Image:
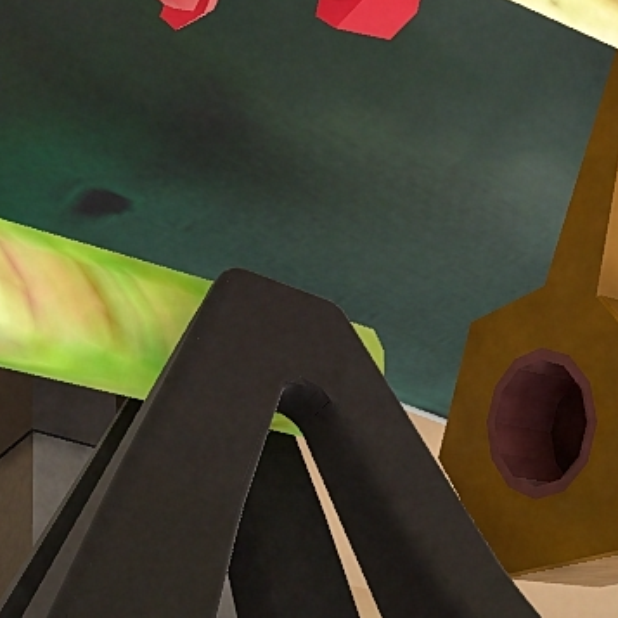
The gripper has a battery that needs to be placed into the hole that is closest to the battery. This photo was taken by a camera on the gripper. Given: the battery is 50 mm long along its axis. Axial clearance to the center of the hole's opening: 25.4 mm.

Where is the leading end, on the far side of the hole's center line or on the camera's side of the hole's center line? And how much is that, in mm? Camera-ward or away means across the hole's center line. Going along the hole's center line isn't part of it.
3 mm to the far side
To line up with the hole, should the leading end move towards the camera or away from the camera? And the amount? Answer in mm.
3 mm towards
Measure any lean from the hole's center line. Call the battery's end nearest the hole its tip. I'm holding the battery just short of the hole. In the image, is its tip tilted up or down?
Down
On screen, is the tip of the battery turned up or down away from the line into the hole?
down
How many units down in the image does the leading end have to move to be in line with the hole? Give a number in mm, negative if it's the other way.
0
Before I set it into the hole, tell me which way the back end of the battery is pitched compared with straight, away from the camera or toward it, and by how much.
Away from the camera by 2°
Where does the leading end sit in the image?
(355,385)
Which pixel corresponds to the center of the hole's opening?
(538,421)
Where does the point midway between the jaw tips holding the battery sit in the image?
(246,328)
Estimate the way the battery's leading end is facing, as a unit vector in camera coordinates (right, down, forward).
[0.86, 0.29, 0.41]
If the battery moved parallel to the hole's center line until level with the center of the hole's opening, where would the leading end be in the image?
(519,417)
